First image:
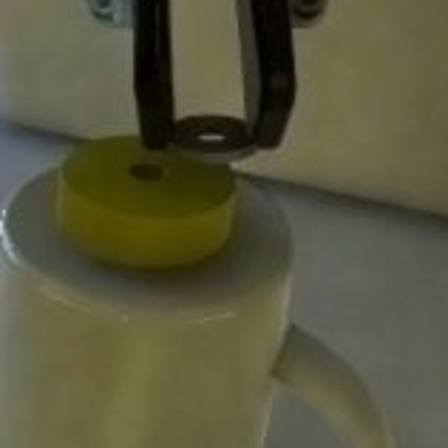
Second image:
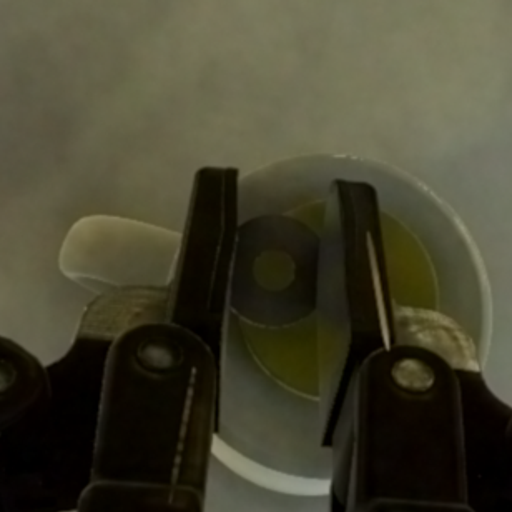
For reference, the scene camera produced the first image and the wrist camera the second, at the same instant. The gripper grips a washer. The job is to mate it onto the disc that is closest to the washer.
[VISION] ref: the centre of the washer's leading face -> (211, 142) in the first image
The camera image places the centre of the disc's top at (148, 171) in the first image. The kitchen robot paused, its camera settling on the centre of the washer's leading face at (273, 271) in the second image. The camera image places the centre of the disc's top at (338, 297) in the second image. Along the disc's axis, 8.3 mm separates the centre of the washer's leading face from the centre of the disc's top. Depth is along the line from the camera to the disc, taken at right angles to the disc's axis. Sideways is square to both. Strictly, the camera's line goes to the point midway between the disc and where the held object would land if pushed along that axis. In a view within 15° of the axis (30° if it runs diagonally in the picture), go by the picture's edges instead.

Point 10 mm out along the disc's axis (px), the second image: (342, 287)
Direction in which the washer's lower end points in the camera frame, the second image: [0.02, 0.21, 0.98]
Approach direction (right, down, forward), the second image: [0.10, 0.24, 0.96]
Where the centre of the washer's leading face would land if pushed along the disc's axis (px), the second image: (273, 280)
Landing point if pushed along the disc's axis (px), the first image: (206, 180)

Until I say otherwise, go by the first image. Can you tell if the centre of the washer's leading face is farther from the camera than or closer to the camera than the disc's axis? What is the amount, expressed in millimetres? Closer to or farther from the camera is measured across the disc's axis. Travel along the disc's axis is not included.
2 mm closer

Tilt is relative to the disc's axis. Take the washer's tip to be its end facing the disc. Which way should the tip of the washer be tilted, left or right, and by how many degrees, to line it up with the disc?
Left, 5 degrees

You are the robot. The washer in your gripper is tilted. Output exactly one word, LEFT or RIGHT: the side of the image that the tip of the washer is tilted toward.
RIGHT
